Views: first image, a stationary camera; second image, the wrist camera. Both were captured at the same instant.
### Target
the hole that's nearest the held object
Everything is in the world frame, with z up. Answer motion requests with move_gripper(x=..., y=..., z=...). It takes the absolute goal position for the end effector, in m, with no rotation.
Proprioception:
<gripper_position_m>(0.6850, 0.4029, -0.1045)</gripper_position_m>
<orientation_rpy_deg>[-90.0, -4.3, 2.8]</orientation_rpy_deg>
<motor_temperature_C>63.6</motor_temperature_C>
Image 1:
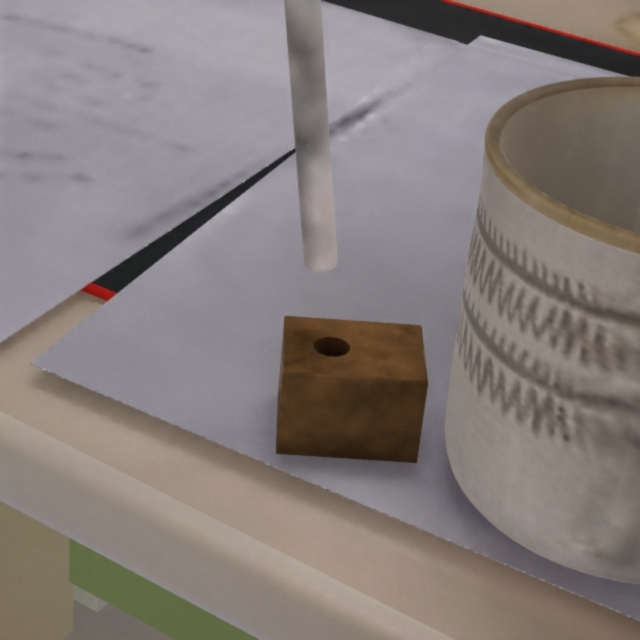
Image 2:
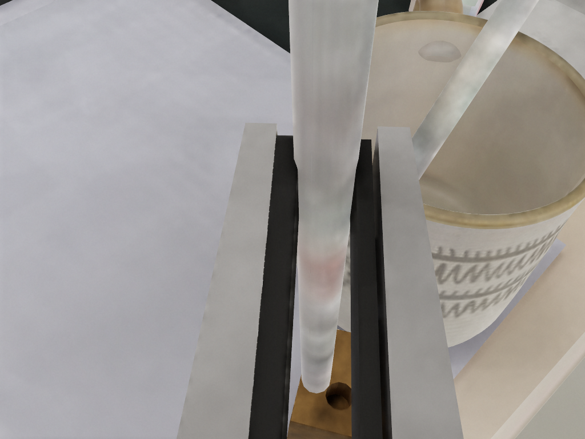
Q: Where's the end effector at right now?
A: (0.6850, 0.4029, -0.1045)
